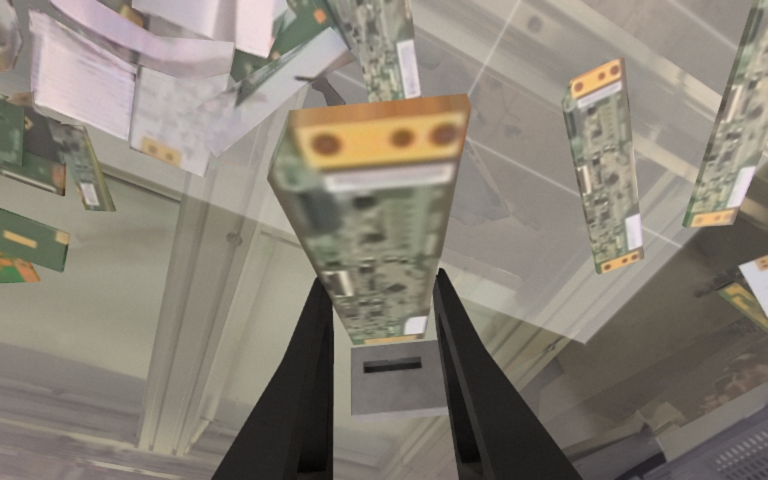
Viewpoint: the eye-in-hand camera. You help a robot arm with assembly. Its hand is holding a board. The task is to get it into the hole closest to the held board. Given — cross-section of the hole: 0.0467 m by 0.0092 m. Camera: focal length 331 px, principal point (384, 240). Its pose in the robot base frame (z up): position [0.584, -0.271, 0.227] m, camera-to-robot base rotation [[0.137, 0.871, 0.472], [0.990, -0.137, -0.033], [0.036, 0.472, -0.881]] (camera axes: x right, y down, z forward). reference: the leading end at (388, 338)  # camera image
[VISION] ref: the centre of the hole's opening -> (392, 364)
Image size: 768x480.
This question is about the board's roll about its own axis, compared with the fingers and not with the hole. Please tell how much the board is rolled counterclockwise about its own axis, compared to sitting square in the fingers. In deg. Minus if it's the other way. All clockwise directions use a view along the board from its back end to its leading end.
1.1
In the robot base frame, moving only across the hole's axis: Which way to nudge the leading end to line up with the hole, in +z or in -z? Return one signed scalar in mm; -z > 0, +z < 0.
9.8
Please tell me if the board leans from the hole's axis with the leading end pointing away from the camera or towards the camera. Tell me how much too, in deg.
7.8° away
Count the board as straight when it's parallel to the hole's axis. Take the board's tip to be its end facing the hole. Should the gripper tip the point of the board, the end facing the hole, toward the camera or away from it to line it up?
Toward the camera
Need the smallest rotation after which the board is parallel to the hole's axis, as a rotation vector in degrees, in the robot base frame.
[0, -8, 0]
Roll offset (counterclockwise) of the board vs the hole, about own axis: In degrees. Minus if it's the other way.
0.1
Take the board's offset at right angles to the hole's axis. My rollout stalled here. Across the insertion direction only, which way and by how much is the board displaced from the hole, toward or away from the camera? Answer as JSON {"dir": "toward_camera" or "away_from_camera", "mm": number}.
{"dir": "toward_camera", "mm": 10.8}
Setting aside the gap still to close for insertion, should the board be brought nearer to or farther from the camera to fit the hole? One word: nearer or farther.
farther
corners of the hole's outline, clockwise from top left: (363, 361), (420, 356), (422, 368), (363, 373)
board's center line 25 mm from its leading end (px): (386, 327)
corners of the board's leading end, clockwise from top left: (353, 338), (423, 332), (424, 338), (353, 345)
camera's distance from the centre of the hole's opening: 28.3 cm
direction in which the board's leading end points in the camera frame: [0.05, 0.50, 0.86]
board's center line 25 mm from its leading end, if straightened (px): (386, 320)
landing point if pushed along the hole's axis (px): (394, 378)
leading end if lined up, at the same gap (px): (385, 321)
